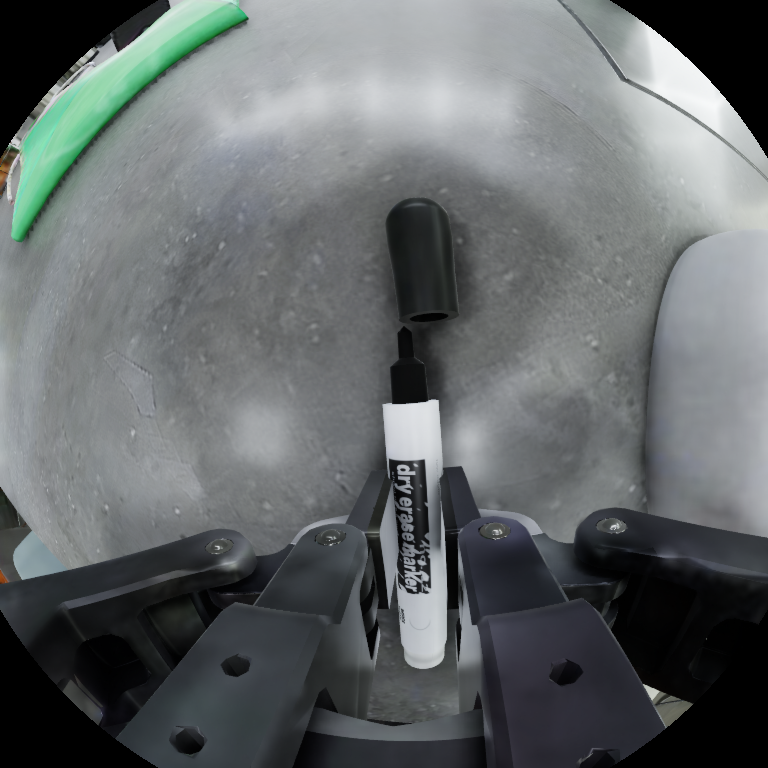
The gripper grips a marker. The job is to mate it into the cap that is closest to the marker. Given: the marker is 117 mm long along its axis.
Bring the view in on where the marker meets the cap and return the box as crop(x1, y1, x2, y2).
crop(300, 260, 480, 440)
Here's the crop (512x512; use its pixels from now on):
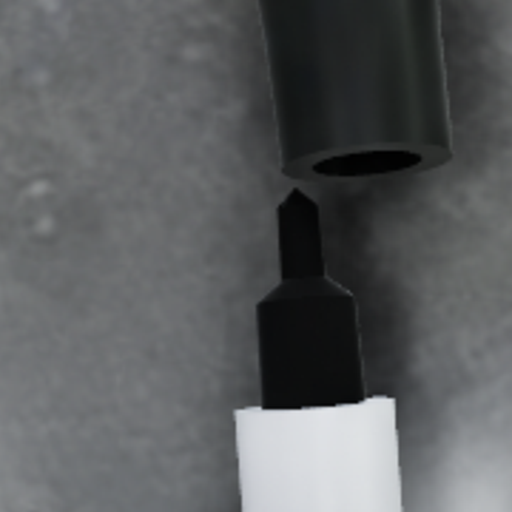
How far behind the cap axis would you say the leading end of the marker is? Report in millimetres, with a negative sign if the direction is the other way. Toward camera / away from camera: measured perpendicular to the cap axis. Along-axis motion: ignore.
1
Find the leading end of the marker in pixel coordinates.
(295, 187)
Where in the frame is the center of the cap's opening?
(367, 164)
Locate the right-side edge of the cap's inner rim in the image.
(422, 159)
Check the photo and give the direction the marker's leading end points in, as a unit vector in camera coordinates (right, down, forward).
[-0.08, -1.00, 0.01]
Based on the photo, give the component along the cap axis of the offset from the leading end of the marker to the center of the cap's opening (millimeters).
1 mm
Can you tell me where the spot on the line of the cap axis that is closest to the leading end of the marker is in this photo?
(368, 177)
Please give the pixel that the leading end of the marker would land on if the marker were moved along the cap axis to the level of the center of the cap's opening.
(294, 173)
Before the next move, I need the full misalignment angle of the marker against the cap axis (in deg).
0.1°
